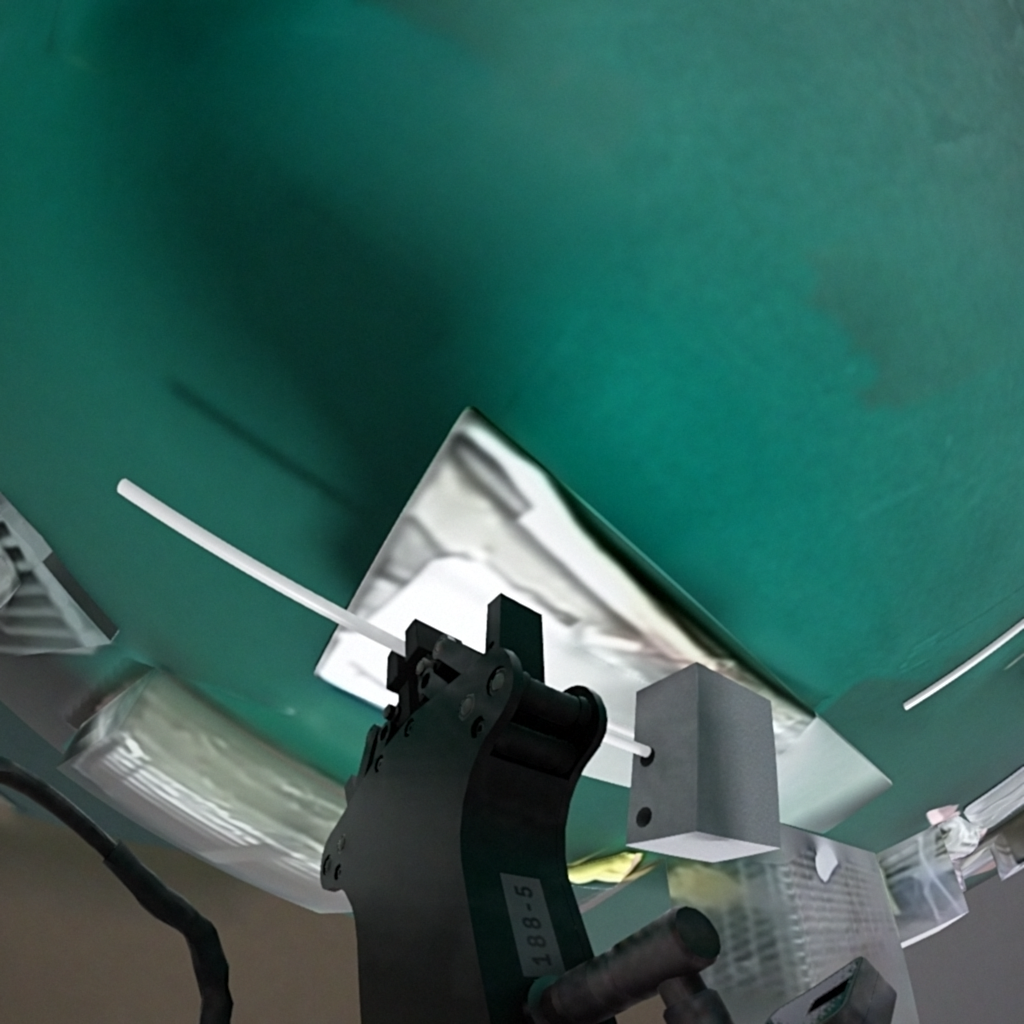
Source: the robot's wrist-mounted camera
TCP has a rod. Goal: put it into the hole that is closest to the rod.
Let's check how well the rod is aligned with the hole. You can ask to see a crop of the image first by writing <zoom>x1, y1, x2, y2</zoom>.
<zoom>600, 700, 700, 800</zoom>
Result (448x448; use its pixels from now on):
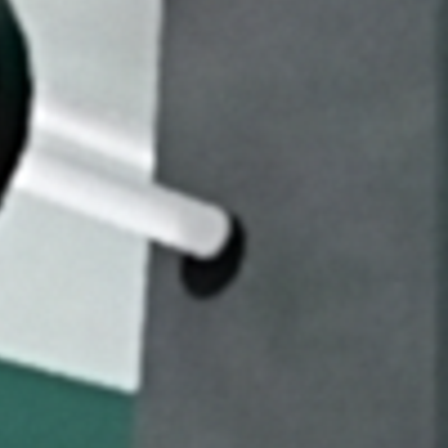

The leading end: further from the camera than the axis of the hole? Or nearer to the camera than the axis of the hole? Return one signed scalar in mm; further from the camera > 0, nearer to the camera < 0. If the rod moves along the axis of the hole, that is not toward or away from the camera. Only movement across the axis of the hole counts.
-2.4

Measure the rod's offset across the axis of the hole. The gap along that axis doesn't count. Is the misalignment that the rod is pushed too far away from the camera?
No
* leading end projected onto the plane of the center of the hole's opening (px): (236, 241)
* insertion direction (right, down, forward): [0.83, 0.49, 0.27]
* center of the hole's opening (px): (212, 256)
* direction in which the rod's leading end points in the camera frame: [0.79, 0.50, 0.35]
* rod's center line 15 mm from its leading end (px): (105, 193)

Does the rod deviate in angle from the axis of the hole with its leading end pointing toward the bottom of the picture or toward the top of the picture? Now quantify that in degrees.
up, 0.3°

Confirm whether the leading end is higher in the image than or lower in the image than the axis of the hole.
higher

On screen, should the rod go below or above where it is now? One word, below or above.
below
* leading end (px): (212, 233)
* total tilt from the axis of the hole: 4.9°
